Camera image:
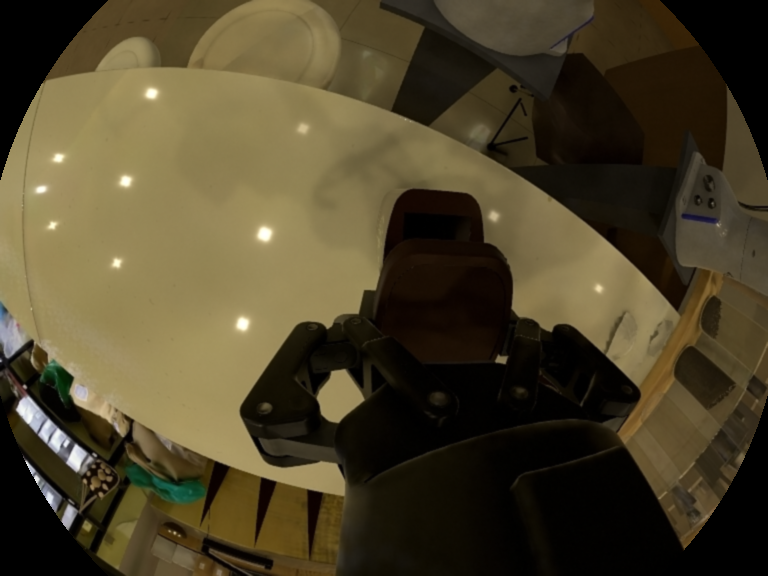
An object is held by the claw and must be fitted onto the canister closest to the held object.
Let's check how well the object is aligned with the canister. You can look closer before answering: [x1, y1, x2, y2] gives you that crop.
[190, 70, 590, 470]
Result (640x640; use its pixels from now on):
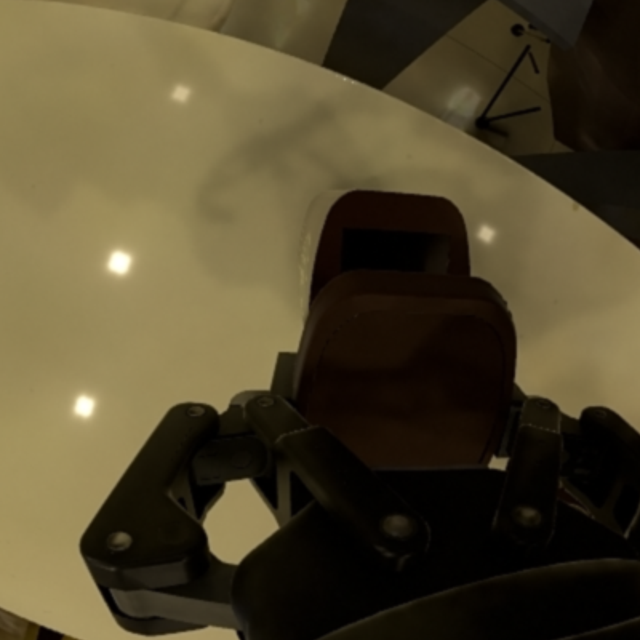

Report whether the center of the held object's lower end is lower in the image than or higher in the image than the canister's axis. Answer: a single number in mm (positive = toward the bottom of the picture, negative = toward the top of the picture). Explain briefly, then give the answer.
Leading end at (397,411), canister at (392,312)
Gap along the axis ≈ 35.0 mm
Pushed straight on, it lands at (375,370)
Its miss has a component of 58.2 px toward the bottom of the picture
Scale that way ≈ 2.39 px/mm
Offset = 58.2 / 2.39 = 24.4 mm
So: 24.4

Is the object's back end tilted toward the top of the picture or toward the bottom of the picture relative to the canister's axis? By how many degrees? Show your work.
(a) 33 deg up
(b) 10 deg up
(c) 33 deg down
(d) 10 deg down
Leading end at (397,411)
10 mm back along its center line: (401,430)
If it were straight, that would be at (405,426)
The difference has a component of 4.6 px toward the bottom of the picture
At about 2.74 px/mm, that's 4.6 / 2.74 = 1.7 mm
Its back end leans asin(1.7 / 10) = 10° that way, so its leading end points toward the top of the picture
So: d

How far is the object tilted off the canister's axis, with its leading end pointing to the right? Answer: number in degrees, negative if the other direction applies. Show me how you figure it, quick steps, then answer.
Leading end at (397,411)
10 mm back along its center line: (401,430)
If it were straight, that would be at (405,426)
The difference has a component of 2.9 px to the left
At about 3.04 px/mm, that's 2.9 / 3.04 = 1.0 mm
Its back end leans asin(1.0 / 10) = 6° that way, so its leading end points to the right
So: 6

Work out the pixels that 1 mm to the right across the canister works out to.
2.5

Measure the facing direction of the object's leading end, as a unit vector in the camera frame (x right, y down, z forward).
[0.02, -0.50, 0.87]

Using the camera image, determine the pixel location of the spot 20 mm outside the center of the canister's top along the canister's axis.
(406,327)
